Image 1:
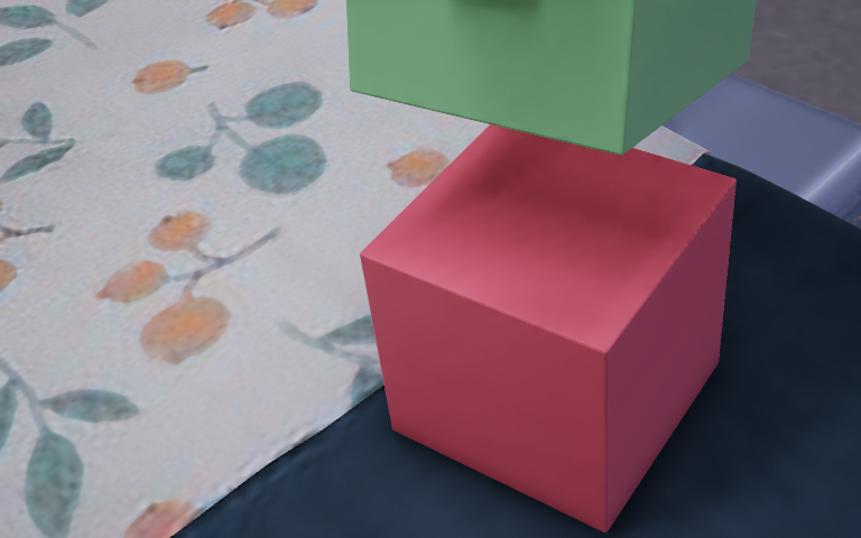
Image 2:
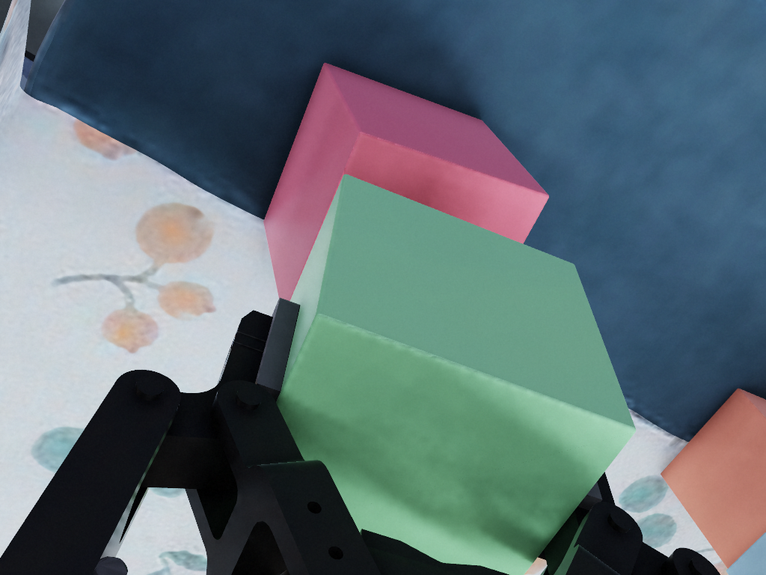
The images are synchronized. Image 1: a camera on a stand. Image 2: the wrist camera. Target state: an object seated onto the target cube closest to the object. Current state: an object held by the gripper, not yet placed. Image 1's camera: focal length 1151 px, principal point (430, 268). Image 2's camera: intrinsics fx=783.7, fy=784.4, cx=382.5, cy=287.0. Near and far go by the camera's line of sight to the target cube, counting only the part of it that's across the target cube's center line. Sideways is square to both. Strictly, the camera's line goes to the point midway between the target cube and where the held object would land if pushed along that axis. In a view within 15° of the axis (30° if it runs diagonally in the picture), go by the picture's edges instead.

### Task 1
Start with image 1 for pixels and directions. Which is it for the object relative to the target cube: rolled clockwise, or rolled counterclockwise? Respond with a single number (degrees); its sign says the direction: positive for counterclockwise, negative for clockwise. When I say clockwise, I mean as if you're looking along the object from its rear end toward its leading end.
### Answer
1

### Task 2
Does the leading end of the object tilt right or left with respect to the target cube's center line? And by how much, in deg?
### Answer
Left, 4°

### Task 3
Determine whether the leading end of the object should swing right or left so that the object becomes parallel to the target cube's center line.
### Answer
Right

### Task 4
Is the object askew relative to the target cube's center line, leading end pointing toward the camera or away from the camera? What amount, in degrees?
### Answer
Toward, 14°

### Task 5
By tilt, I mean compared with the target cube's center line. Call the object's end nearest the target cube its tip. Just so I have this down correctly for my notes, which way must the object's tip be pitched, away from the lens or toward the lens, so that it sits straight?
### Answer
Away

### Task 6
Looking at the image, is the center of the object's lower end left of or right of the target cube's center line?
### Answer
Right

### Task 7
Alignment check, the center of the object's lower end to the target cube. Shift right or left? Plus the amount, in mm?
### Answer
Left, 2.4 mm

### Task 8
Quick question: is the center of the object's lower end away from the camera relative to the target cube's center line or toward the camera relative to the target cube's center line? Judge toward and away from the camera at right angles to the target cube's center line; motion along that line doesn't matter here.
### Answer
Away

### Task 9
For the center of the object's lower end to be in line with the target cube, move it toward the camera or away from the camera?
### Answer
Toward
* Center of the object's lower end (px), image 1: (553, 76)
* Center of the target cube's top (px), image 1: (549, 215)
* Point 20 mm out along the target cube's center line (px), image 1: (546, 151)
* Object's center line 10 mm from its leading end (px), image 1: (555, 35)
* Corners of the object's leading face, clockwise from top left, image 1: (347, 91), (504, 17), (750, 61), (622, 157)
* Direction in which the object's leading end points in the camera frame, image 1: [0.02, 0.88, 0.48]
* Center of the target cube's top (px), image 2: (415, 257)
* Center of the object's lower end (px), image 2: (410, 318)
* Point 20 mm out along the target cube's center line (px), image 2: (431, 289)
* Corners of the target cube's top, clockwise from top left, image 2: (359, 130), (552, 195), (460, 360), (280, 319)
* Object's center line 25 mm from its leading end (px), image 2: (410, 369)
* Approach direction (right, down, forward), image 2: [-0.22, -0.53, 0.82]
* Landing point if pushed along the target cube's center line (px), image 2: (385, 259)
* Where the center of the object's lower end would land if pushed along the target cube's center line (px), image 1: (557, 189)

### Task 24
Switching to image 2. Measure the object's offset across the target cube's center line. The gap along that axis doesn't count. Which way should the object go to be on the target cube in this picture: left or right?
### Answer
right
